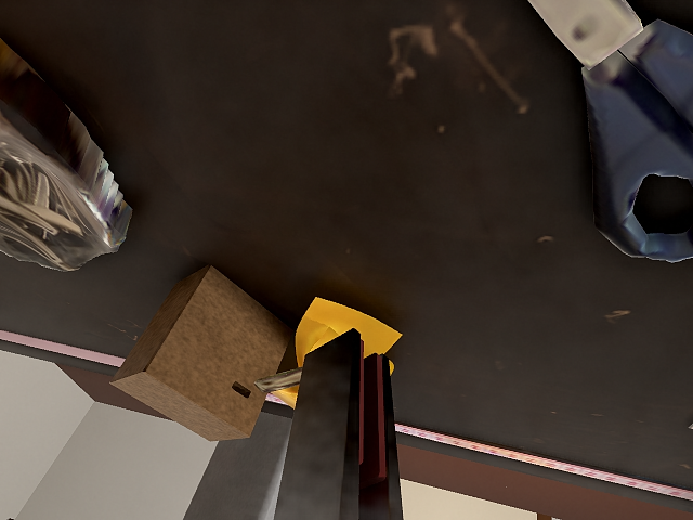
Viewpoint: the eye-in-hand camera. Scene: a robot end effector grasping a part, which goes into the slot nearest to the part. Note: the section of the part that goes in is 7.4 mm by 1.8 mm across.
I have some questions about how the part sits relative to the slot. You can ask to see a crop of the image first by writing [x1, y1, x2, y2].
[220, 340, 340, 460]
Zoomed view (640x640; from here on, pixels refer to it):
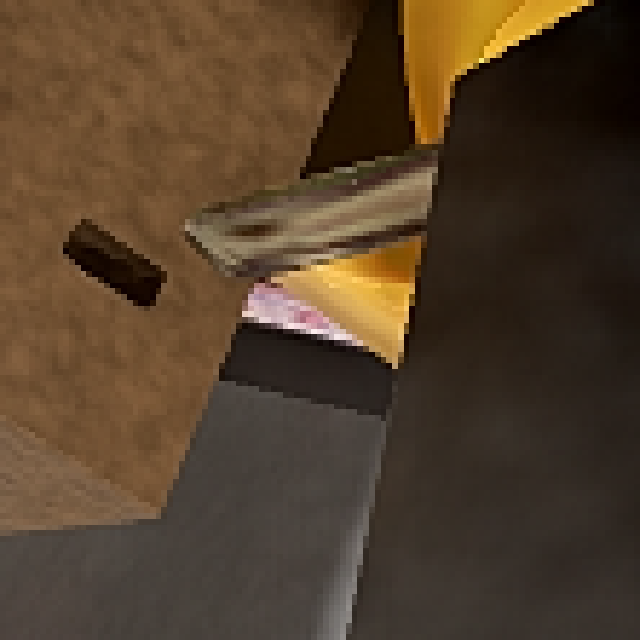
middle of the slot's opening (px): (114, 264)
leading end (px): (202, 249)
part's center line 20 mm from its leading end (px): (373, 209)
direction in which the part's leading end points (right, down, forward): [-0.72, 0.31, 0.61]
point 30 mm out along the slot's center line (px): (358, 210)
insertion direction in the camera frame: [-0.71, 0.30, 0.63]
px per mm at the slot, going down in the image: 13.2
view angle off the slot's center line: 34.1°
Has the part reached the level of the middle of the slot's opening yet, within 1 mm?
no
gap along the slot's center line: 9 mm
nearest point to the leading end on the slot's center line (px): (183, 249)
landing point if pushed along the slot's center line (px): (133, 264)
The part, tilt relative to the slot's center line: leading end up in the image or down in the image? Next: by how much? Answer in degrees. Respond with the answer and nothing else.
down, 0.6°
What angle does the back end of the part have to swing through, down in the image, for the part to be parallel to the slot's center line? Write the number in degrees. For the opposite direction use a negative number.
0.6
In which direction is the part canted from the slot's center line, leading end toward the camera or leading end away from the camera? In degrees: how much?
toward, 1.2°
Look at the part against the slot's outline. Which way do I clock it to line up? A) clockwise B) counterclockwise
B
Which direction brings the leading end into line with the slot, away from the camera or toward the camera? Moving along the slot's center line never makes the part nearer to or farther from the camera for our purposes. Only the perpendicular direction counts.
toward
